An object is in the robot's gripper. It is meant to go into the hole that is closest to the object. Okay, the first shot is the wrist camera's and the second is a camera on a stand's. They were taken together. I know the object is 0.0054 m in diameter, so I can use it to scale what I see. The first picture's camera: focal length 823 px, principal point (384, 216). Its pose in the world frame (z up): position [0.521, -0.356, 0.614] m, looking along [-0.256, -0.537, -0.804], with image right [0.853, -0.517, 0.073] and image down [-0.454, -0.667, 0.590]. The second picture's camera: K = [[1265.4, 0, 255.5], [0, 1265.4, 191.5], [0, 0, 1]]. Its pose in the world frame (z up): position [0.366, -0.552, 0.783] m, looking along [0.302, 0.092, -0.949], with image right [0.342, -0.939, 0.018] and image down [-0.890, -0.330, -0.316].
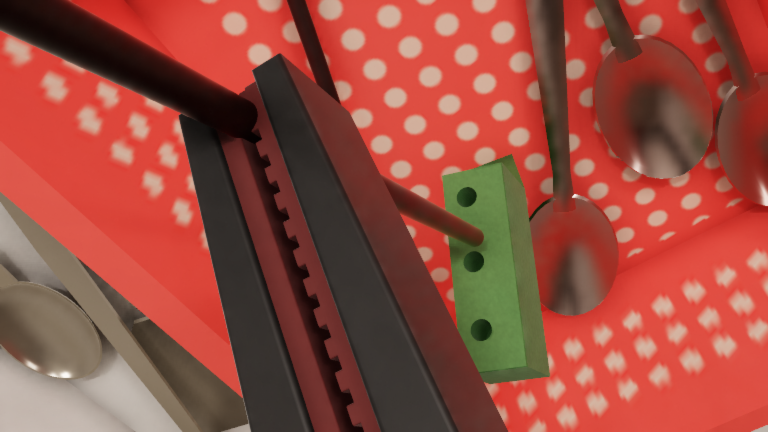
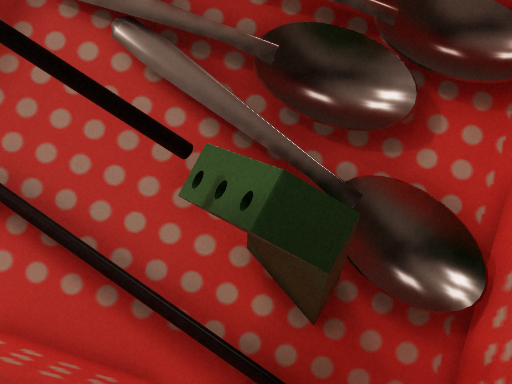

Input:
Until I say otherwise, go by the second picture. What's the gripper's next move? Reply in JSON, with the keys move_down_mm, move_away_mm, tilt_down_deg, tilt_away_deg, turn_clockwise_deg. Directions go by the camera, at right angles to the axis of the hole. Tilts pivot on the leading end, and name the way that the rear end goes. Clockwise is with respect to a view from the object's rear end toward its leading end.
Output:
{"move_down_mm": 5.0, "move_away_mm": -3.1, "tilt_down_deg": 3, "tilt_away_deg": 8, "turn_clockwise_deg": 0}

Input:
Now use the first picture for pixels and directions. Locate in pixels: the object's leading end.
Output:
(474, 237)

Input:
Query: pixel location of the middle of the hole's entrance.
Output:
(473, 261)

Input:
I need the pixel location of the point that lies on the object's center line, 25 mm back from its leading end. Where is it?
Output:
(450, 224)

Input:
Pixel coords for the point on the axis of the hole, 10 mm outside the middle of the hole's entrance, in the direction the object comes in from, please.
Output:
(462, 253)

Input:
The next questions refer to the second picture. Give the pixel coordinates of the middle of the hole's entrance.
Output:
(220, 189)

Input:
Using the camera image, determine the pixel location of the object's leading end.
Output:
(187, 151)

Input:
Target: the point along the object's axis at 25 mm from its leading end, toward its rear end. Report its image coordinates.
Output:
(121, 109)

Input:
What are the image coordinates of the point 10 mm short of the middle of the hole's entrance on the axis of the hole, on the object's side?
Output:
(193, 174)

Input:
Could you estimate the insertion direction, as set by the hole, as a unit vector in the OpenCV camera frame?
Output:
[0.80, 0.45, 0.41]

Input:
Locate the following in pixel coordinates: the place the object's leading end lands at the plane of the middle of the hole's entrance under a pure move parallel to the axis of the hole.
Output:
(225, 173)

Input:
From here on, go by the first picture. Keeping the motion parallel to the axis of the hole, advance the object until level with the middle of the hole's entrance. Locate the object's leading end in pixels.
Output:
(489, 249)

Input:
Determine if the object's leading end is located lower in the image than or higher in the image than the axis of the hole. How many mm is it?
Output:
3 mm higher

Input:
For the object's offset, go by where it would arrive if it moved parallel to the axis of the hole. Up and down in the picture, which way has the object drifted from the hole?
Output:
Up

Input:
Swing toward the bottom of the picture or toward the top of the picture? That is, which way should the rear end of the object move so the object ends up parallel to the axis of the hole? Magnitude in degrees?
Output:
7.6 deg up

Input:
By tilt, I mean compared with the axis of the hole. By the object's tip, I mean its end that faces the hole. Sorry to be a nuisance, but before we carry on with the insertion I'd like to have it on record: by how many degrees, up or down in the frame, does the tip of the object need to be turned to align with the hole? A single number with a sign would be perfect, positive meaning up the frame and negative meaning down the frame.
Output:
-7.6°
